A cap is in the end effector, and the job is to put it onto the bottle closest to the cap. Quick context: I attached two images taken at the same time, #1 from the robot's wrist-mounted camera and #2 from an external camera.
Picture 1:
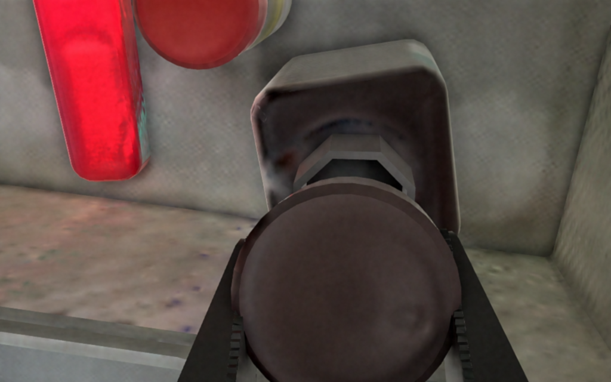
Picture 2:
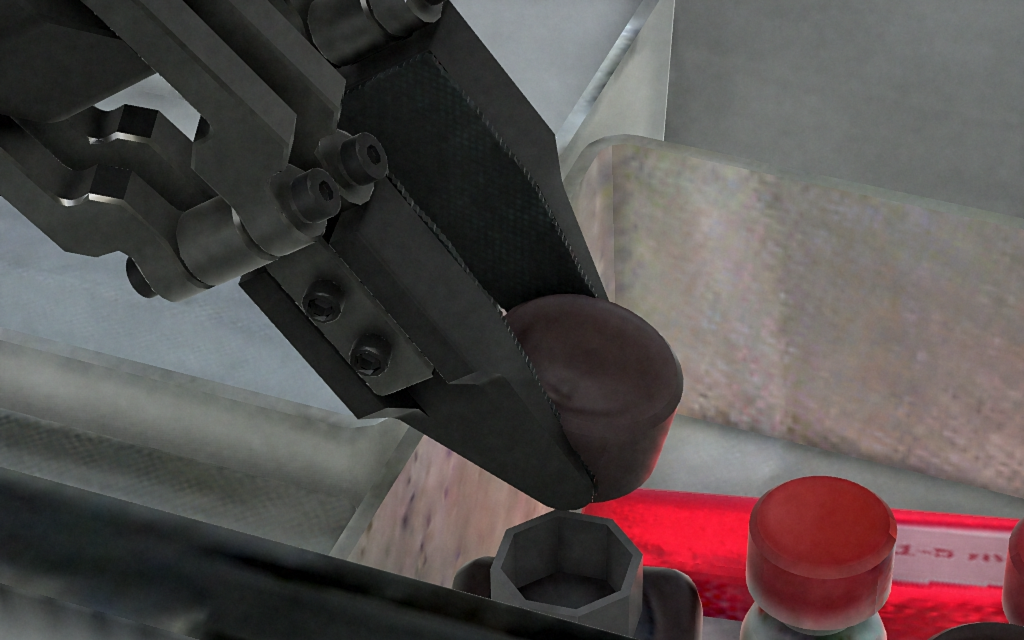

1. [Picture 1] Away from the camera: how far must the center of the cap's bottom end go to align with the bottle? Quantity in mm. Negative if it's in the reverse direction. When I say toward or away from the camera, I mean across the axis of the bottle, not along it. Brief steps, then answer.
Picture 1: leading end at (348, 274), bottle at (353, 209)
Picture 2: leading end at (563, 433), bottle at (567, 561)
Let g be the gap along the axis, d the offset away from picture 1's camera, and s the offset to the right in picture 1
s ≈ -0.2 mm
In picture 1 it looks 9.1 mm out along the axis: 0.35 g + 0.94 d = 9.1
In picture 2 it looks 18.1 mm out along the axis: 0.71 g + 0.19 d - 0.68 s = 18.1
Solving: g = 25.2 mm, d = 0.3 mm
Answer: -0.3
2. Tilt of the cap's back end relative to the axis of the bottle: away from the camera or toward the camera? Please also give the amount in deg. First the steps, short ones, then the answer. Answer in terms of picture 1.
Leading end at (348, 274)
10 mm back along its center line: (347, 290)
If it were straight, that would be at (346, 310)
The difference has a component of 18.1 px toward the camera
At about 7.17 px/mm, that's 18.1 / 7.17 = 2.5 mm
Its back end leans asin(2.5 / 10) = 14° that way, so its leading end points away from the camera
Answer: Toward, 14°
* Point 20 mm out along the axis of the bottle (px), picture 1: (350, 257)
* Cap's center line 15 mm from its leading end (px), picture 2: (589, 360)
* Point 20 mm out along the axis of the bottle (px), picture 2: (566, 461)
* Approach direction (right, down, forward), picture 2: [0.02, 0.77, 0.64]
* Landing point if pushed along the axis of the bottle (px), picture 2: (565, 560)
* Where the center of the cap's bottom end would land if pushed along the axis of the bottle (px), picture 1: (351, 211)
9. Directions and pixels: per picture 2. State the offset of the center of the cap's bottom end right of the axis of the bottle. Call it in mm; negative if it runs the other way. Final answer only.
-0.3
